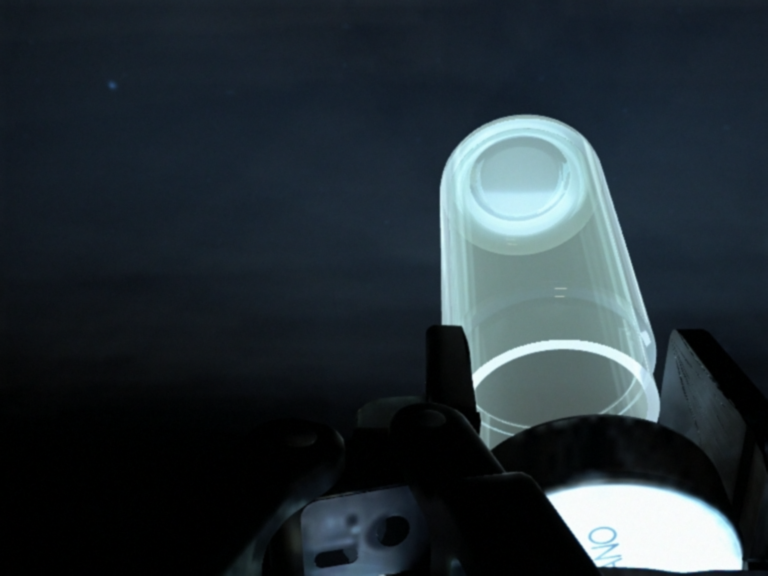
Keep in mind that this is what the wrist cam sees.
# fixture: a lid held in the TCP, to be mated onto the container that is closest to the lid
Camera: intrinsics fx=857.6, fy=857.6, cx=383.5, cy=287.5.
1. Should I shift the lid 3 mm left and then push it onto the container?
Not yet. Tilt the lid's back end 2 deg farther from the camera, pivoting on its leading end. Then make that move, and push it straight on.

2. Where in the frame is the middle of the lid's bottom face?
(586, 508)

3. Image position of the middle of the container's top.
(555, 416)

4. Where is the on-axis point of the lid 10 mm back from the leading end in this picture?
(596, 557)

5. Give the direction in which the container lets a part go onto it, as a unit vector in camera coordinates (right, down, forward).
[0.05, -0.61, 0.79]

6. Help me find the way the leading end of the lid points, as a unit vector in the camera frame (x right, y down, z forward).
[0.03, -0.57, 0.82]

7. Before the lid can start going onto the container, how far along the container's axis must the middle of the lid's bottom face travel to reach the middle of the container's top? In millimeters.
22 mm

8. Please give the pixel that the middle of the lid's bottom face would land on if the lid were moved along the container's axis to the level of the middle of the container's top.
(571, 414)

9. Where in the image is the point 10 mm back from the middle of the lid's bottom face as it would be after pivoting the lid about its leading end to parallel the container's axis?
(595, 559)
